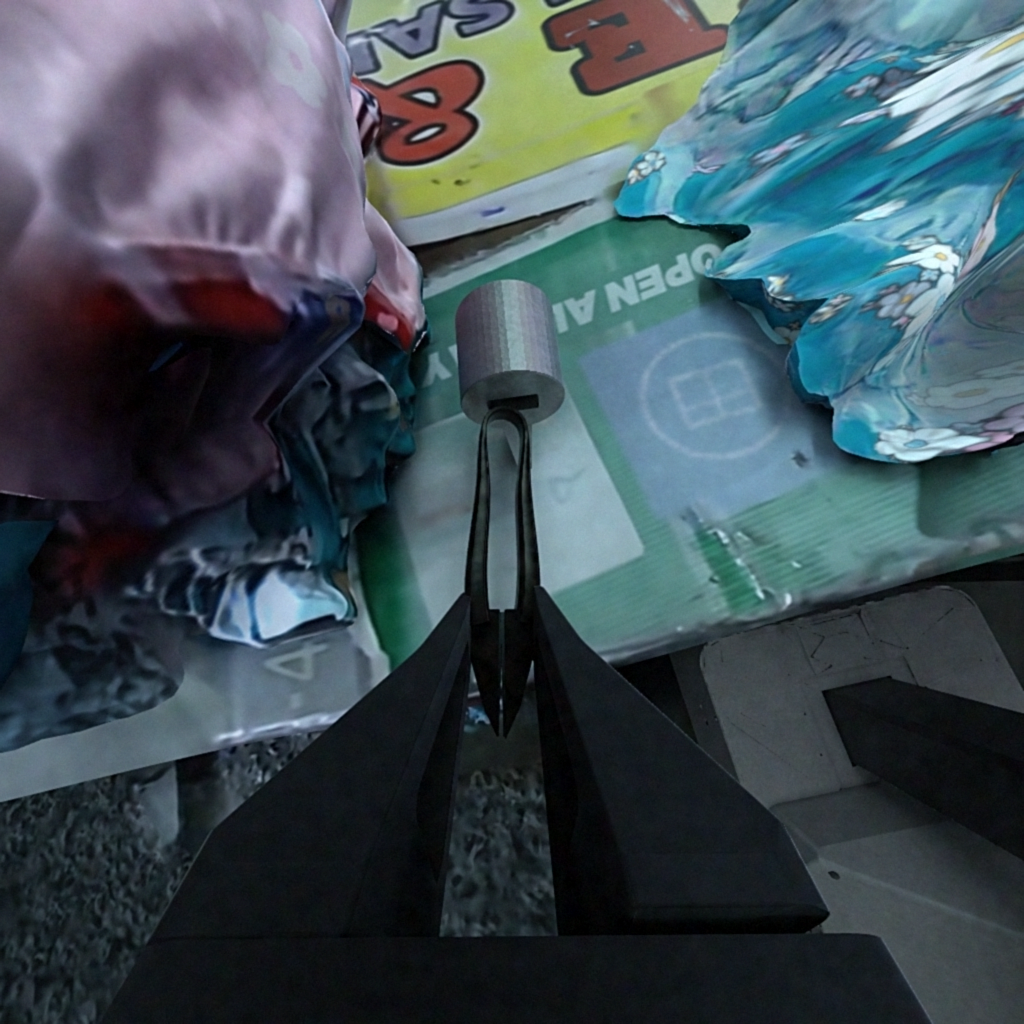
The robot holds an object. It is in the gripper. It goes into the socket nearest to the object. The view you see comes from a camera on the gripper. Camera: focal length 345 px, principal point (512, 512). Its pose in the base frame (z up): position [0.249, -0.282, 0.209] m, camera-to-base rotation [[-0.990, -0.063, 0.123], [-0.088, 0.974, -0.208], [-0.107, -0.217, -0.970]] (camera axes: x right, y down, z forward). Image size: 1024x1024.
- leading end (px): (503, 410)
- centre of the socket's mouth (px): (513, 404)
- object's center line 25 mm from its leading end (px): (503, 476)
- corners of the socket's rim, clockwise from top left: (485, 401), (538, 393), (539, 407), (489, 414)
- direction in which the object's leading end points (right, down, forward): [0.00, -0.97, 0.23]
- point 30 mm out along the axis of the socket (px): (521, 483)
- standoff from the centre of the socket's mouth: 0.19 cm
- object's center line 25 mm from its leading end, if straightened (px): (510, 476)
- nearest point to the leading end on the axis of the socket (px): (513, 409)
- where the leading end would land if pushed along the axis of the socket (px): (503, 406)
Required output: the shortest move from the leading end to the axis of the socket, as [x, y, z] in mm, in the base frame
[-3.5, -0.7, 0.2]
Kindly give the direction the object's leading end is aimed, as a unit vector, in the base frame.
[0.09, -1.00, -0.01]
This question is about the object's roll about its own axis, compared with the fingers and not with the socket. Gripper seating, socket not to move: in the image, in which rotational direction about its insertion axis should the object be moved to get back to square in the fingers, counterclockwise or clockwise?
Counterclockwise
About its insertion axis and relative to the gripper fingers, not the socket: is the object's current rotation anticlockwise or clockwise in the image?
clockwise
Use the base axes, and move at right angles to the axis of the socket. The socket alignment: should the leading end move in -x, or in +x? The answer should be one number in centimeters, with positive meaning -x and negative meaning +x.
0.35
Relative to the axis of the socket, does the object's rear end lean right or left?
left
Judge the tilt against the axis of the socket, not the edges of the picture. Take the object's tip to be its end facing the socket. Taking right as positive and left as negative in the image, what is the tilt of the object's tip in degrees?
5°
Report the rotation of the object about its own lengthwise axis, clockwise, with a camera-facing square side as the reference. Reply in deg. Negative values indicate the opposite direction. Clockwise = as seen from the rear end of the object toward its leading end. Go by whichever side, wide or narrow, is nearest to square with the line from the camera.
9
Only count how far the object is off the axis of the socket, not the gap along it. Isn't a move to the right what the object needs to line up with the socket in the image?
Yes
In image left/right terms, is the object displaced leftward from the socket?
Yes
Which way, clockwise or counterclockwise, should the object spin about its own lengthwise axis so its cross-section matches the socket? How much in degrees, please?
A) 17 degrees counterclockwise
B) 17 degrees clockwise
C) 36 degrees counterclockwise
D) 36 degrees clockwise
A
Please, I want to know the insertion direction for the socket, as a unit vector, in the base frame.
[0.18, -0.98, 0.00]
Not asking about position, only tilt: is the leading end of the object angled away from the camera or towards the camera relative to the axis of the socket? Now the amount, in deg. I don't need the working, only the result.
0 degrees
